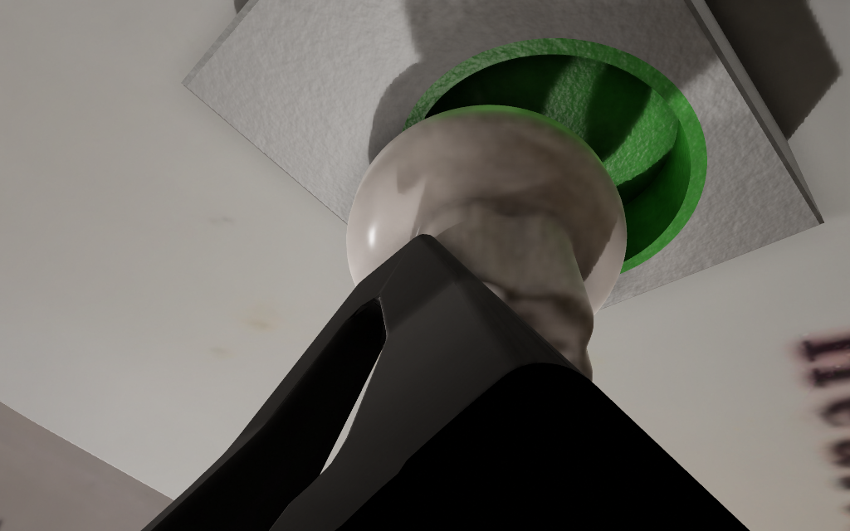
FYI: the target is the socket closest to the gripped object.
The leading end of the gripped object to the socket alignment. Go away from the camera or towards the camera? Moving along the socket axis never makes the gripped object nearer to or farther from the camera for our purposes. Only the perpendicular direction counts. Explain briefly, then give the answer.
Leading end at (482, 234), socket at (542, 185)
Gap along the axis ≈ 8.7 mm
Pushed straight in, it lands at (487, 205)
Its miss has a component of 25.4 px away from the camera
Scale that way ≈ 4.07 px/mm
Offset = 25.4 / 4.07 = 6.2 mm
=> towards

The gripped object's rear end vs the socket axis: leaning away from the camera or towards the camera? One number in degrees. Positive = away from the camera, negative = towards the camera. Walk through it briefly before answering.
If it were straight, the gripped object would be seen about 42° from end-on
It's seen about 30° from end-on
Its rear end leans 42 - 30 = 12° towards the camera, so its leading end points away from the camera
=> -12
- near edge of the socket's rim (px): (562, 54)
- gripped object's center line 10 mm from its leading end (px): (485, 262)
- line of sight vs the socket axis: 37°
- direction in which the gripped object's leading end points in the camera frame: [0.03, -0.54, 0.84]
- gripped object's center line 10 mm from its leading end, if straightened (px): (476, 272)
